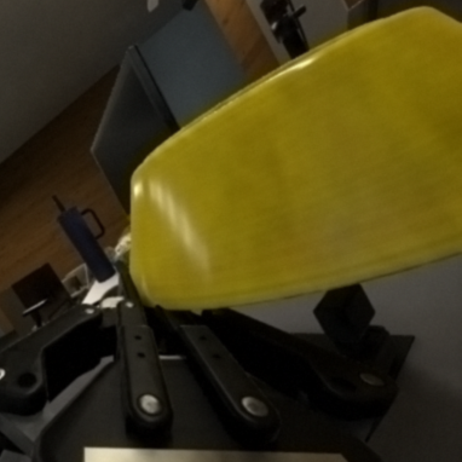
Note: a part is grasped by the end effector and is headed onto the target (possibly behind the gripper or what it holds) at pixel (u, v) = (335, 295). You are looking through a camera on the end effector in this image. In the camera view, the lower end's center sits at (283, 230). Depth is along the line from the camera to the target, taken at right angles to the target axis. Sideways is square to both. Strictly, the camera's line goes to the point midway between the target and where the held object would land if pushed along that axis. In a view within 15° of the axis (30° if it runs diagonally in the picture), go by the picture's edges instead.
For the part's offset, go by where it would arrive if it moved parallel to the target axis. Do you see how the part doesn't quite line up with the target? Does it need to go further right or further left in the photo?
It needs to go further right.

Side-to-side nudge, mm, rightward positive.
6 mm

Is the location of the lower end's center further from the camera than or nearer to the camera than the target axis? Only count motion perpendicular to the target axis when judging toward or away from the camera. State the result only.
Nearer

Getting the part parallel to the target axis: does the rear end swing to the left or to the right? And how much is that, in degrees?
7 degrees left

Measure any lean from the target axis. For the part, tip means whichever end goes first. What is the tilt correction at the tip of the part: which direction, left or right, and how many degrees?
Right, 7°
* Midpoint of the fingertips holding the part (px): (131, 287)
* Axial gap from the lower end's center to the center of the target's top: 55 mm
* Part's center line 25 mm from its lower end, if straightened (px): (261, 189)
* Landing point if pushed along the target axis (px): (330, 313)
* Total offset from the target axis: 19 mm
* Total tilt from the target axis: 7 degrees
